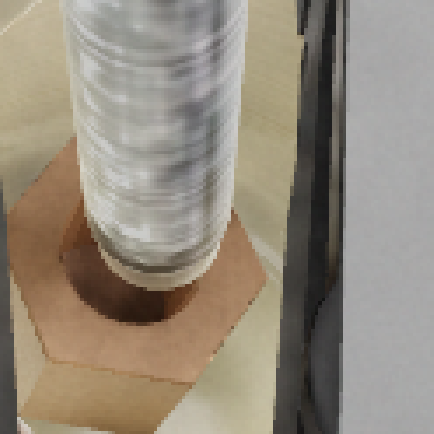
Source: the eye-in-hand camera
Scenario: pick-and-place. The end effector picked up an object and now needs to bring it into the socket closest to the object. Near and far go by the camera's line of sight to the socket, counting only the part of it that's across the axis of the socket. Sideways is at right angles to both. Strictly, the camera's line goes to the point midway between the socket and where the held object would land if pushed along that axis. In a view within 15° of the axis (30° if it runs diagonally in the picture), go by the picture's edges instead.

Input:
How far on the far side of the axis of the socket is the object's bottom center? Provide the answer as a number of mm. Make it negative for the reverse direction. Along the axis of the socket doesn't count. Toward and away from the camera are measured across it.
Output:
-1
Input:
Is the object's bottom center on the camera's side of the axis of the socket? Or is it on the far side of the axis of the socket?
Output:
camera's side
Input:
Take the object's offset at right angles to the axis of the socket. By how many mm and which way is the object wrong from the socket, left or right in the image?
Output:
2 mm right
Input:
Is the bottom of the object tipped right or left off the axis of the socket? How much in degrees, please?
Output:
12° right
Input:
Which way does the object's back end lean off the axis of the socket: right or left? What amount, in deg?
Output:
12° left
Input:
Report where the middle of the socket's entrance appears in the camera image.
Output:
(133, 251)
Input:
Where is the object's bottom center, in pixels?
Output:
(158, 233)
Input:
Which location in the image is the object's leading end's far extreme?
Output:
(186, 184)
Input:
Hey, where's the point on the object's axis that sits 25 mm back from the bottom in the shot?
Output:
(157, 148)
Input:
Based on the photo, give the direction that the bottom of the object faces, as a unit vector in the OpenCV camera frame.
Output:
[0.06, 0.56, 0.83]
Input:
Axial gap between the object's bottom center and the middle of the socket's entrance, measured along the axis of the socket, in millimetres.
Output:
11 mm
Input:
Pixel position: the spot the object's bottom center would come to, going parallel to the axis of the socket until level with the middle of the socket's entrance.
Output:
(140, 265)
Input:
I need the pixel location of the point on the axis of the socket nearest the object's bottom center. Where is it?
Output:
(151, 219)
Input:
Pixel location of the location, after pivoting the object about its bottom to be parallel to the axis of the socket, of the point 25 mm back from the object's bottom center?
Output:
(208, 150)
